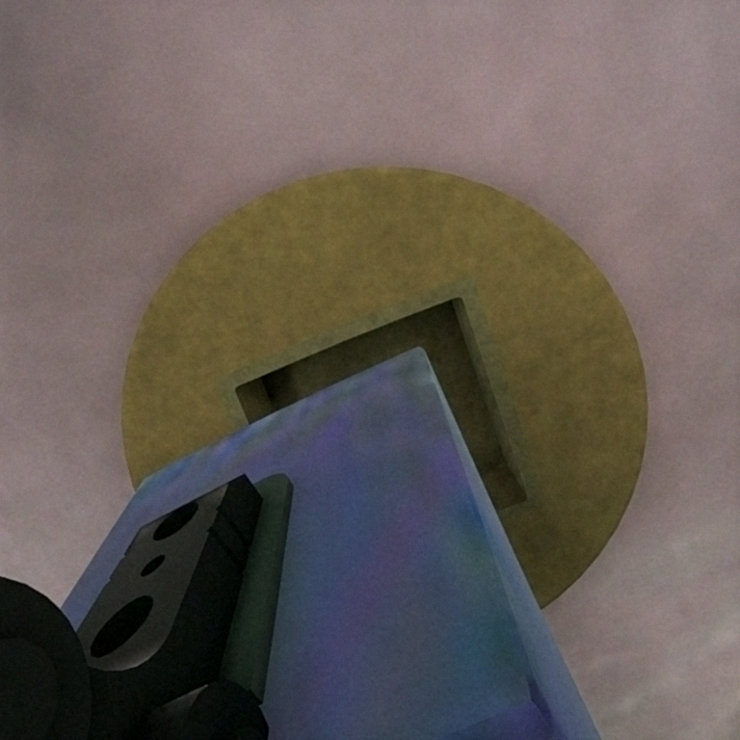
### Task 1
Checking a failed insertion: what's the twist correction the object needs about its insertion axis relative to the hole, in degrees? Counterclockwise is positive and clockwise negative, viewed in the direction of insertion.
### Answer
-4°
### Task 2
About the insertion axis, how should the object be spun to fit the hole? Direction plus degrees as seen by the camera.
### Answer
CW 4°
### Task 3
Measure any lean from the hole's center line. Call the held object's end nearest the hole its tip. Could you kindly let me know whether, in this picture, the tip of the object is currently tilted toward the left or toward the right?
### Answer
The tip is tilted toward the left.
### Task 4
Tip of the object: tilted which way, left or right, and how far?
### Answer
3° to the left
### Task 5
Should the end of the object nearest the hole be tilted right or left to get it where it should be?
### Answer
right
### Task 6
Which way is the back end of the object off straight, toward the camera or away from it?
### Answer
Away from the camera, by 5°.
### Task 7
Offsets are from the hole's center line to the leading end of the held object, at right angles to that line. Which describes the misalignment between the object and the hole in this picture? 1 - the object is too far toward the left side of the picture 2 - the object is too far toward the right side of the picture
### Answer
1
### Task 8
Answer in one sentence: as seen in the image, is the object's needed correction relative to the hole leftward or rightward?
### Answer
Its needed correction is rightward.
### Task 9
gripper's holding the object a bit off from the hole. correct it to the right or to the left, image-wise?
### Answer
to the right
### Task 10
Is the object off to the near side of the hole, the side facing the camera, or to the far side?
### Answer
far
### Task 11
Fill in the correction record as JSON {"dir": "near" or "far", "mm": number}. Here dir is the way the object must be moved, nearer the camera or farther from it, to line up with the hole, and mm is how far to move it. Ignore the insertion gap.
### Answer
{"dir": "near", "mm": 6.6}
